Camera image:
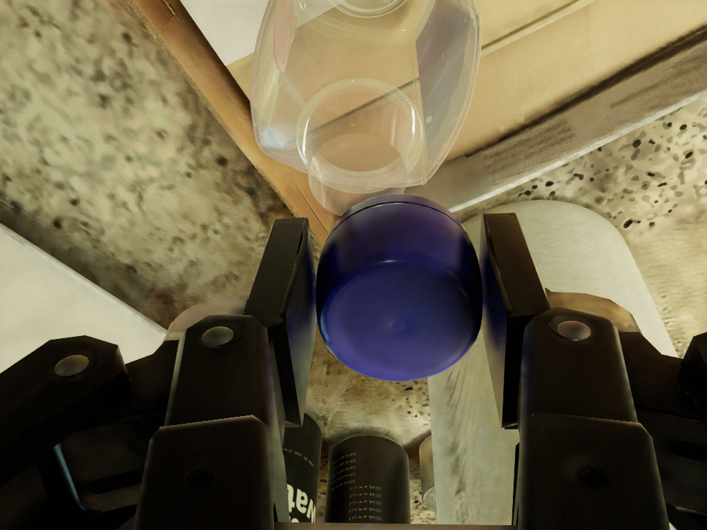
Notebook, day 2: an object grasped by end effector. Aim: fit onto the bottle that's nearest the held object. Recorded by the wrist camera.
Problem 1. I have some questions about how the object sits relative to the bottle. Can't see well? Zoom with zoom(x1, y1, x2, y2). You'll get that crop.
zoom(140, 50, 520, 430)
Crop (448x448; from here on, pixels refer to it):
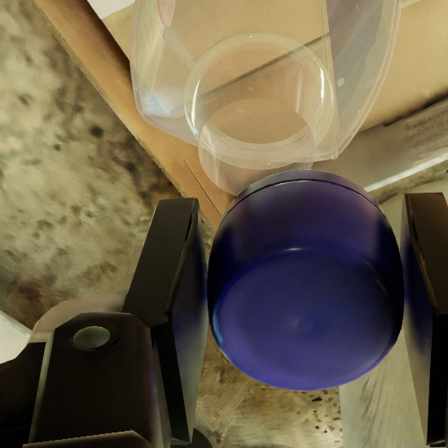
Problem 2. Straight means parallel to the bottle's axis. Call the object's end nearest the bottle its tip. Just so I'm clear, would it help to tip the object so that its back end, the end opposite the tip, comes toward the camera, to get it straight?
No
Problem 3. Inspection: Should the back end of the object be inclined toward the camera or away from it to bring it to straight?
The back end should be inclined 5.0° away from the camera.
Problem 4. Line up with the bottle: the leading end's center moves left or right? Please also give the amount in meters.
0.009 m left
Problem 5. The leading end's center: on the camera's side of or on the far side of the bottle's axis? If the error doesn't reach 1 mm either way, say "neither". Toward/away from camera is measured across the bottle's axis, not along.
far side
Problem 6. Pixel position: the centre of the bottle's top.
[256, 151]
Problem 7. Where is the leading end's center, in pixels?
[303, 244]
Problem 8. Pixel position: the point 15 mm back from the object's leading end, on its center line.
[304, 297]
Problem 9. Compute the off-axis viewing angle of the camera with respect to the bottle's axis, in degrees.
31.7
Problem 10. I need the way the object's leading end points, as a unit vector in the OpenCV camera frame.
[0.04, -0.56, 0.83]
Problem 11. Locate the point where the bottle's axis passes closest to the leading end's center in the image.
[252, 231]
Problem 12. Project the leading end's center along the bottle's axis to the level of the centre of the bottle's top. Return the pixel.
[301, 163]
